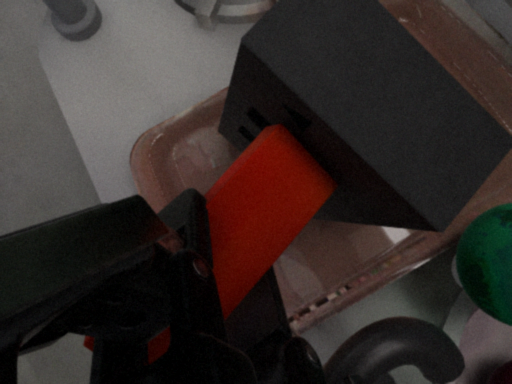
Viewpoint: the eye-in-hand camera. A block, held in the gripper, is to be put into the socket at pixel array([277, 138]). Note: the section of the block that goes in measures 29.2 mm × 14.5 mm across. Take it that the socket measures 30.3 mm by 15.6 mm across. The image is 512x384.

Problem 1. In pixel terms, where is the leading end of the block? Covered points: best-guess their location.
(302, 154)
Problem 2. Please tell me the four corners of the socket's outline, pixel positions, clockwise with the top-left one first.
(250, 104), (312, 163), (301, 167), (245, 114)
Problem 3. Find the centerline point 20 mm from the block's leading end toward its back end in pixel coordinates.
(263, 198)
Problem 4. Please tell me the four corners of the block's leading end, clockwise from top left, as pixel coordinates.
(266, 125), (281, 122), (340, 185), (320, 181)
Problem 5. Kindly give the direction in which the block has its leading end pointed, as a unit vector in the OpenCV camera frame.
[0.65, -0.74, 0.13]
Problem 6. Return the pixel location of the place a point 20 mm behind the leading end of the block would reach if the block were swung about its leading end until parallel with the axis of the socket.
(263, 198)
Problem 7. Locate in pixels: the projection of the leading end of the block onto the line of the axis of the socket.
(273, 142)
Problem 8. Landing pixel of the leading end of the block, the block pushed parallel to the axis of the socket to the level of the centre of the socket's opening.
(307, 149)
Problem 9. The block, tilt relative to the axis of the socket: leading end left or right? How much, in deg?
1° left
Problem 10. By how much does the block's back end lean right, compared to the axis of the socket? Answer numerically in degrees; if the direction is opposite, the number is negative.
1
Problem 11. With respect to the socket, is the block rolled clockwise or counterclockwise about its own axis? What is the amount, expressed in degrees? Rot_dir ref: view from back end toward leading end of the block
12° clockwise
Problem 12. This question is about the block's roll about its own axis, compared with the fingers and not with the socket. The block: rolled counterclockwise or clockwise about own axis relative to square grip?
counterclockwise
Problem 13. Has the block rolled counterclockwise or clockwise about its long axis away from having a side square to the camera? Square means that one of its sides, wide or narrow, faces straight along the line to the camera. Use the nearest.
clockwise
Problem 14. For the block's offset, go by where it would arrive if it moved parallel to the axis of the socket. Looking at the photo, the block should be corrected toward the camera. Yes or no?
No
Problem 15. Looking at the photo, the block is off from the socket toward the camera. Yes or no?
Yes
